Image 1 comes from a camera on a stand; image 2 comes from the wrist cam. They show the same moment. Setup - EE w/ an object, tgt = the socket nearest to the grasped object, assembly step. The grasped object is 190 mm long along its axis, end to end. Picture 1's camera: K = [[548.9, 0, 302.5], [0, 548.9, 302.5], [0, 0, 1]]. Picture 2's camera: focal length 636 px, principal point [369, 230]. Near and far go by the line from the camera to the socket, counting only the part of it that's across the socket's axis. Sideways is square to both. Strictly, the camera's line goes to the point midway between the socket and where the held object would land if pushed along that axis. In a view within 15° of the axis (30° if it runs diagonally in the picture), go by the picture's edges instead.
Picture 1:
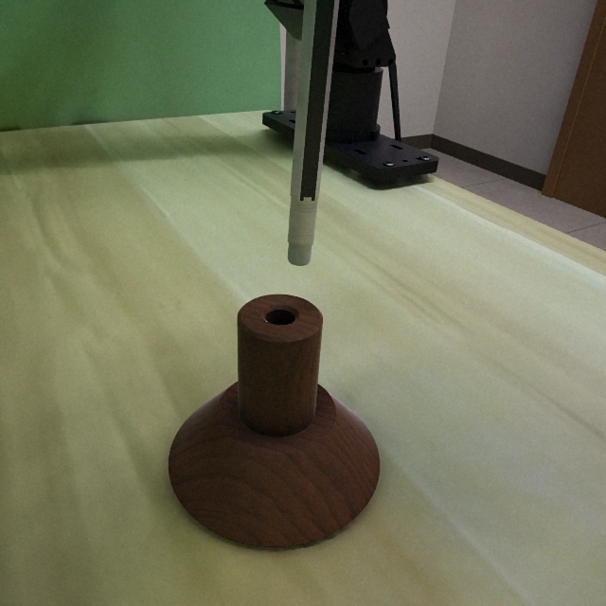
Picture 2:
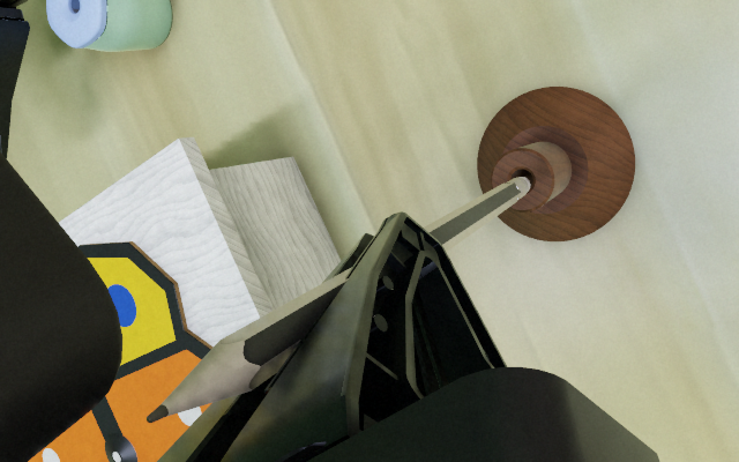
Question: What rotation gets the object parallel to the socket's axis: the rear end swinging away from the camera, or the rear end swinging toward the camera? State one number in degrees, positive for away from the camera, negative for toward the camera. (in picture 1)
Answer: 0
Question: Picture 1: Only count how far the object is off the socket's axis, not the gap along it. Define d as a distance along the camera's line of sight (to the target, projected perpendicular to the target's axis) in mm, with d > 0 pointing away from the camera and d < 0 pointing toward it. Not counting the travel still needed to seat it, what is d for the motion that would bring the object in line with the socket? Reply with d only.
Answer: -1.1
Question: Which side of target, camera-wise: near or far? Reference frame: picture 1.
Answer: Far.
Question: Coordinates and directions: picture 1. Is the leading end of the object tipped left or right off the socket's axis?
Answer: Left
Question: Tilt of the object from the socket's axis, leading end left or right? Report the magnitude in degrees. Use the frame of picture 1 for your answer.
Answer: Left, 2°
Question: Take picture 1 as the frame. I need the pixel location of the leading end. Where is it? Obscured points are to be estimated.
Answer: [298, 261]
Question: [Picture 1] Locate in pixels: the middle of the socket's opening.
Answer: [280, 314]
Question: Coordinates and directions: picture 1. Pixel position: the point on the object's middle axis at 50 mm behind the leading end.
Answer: [315, 76]
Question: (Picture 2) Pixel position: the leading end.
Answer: [522, 185]
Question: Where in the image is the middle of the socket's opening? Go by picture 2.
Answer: [521, 180]
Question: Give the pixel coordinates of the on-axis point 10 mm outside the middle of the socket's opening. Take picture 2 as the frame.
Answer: [514, 183]
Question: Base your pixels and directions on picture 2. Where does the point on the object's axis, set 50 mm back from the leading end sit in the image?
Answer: [486, 207]
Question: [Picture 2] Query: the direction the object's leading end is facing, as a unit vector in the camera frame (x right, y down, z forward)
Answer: [0.43, -0.20, 0.88]
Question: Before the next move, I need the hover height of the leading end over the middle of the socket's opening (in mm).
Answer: 17.4 mm
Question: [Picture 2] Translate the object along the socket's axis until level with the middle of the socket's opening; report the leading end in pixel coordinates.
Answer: [533, 179]
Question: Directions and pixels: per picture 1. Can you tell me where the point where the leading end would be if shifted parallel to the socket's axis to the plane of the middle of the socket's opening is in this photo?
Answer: [296, 313]
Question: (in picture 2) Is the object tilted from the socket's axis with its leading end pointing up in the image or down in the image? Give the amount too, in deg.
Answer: Up, 1°
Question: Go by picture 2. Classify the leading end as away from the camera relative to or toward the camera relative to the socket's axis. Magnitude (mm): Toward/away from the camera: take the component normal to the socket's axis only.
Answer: Toward, 4.5 mm
